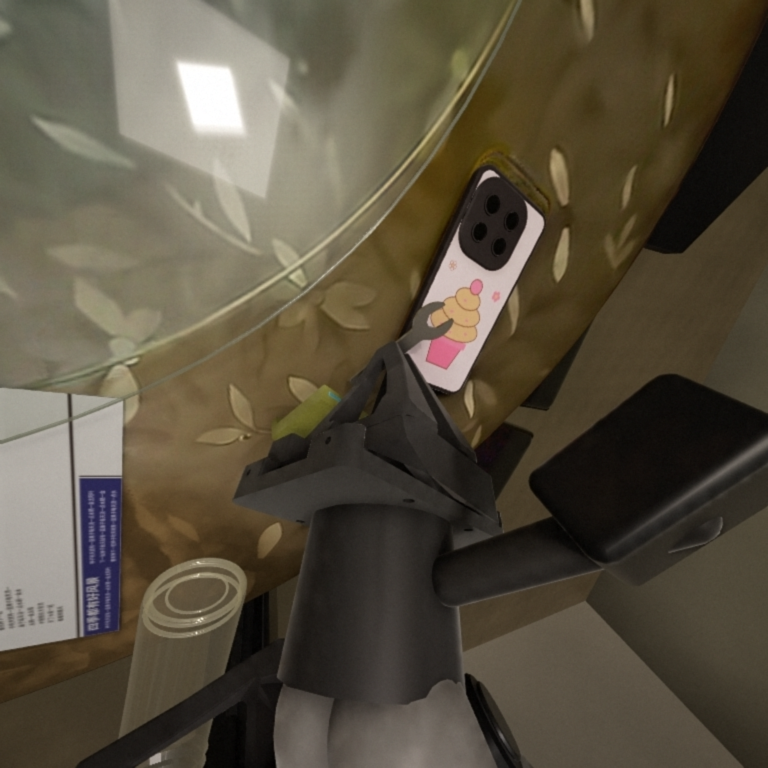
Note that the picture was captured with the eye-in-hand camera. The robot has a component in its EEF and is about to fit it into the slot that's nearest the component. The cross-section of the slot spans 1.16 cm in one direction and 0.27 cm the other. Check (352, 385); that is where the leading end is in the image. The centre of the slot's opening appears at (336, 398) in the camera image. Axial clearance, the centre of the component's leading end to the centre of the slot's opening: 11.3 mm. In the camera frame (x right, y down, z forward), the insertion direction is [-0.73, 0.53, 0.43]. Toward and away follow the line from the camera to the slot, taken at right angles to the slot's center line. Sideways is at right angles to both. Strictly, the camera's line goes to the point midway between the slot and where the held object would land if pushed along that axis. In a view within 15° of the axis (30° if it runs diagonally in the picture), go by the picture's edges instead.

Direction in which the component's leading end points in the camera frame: [-0.76, 0.57, 0.32]
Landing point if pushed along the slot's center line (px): (341, 393)

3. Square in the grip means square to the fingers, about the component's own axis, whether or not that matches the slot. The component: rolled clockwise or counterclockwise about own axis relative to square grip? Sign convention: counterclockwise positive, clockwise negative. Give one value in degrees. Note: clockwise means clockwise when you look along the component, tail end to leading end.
5.3

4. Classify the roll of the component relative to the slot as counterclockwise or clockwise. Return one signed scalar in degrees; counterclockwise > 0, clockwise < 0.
9.2

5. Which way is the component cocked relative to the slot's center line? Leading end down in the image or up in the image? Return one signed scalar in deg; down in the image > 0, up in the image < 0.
0.3

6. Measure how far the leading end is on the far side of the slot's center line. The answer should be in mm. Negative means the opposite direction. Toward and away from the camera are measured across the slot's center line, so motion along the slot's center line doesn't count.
7.7

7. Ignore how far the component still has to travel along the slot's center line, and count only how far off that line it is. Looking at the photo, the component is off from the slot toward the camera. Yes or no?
No

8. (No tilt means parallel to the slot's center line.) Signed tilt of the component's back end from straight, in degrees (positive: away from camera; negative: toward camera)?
+7.0°

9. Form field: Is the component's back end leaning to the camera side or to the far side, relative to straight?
The back end leans 7.0° to the far side.
